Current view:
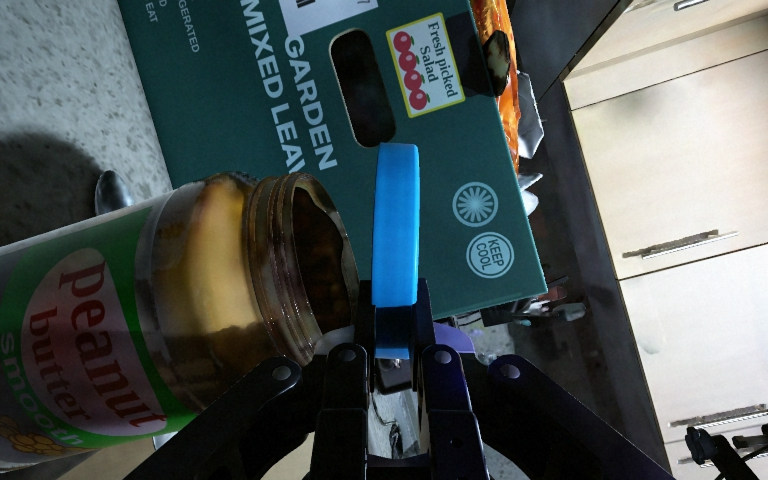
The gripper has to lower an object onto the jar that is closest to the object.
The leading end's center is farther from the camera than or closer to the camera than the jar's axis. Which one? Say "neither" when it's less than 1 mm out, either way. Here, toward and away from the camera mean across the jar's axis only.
farther

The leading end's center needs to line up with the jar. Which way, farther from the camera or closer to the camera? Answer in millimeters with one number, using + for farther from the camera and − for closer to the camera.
-10.6

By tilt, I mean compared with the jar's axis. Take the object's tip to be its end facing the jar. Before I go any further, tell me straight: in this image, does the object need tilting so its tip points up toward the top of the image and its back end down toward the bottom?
No

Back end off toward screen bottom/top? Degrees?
Toward screen bottom, 17°

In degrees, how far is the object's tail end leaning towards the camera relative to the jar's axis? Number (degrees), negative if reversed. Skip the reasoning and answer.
-7

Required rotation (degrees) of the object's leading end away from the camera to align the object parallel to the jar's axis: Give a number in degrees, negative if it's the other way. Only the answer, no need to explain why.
7
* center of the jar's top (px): (333, 265)
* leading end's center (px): (377, 249)
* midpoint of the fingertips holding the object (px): (391, 298)
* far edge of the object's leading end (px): (381, 245)
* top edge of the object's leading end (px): (380, 144)
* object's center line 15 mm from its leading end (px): (411, 250)
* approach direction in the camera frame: [-0.95, 0.26, 0.15]
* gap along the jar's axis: 18.9 mm
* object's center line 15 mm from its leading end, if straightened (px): (409, 240)
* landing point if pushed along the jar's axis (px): (338, 260)
